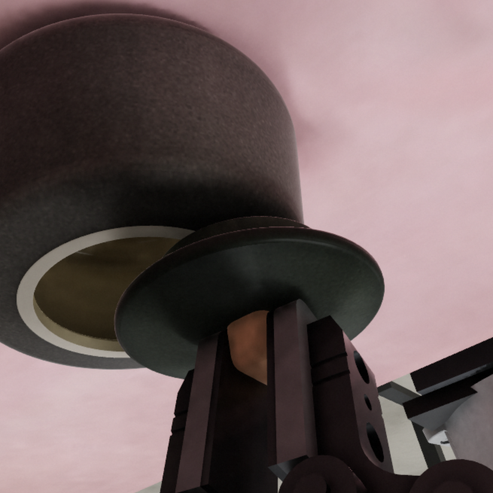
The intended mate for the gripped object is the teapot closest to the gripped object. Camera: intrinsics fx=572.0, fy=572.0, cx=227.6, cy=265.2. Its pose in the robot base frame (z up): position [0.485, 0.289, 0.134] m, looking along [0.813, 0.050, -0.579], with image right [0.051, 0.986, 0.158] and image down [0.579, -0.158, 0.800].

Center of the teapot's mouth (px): [140, 302]
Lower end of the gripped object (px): [242, 274]
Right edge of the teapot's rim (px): [241, 287]
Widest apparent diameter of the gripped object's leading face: 179 px
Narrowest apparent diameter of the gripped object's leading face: 101 px
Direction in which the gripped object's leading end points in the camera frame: [-0.14, -0.80, 0.58]
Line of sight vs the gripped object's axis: 56°
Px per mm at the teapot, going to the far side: 2.2
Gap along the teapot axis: 2 mm
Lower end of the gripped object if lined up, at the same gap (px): [141, 310]
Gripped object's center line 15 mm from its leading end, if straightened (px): [254, 329]
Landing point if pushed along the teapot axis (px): [240, 266]
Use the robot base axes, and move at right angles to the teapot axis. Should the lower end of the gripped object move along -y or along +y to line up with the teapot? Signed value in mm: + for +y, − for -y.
-26
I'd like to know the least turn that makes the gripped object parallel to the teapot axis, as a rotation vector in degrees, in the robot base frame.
[-1, 0, 0]
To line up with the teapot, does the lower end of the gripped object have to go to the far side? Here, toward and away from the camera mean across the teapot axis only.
Yes
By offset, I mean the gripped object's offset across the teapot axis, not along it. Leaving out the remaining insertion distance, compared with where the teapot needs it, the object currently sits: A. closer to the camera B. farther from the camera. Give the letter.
A
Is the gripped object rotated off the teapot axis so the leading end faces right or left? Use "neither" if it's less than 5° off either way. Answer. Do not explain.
neither
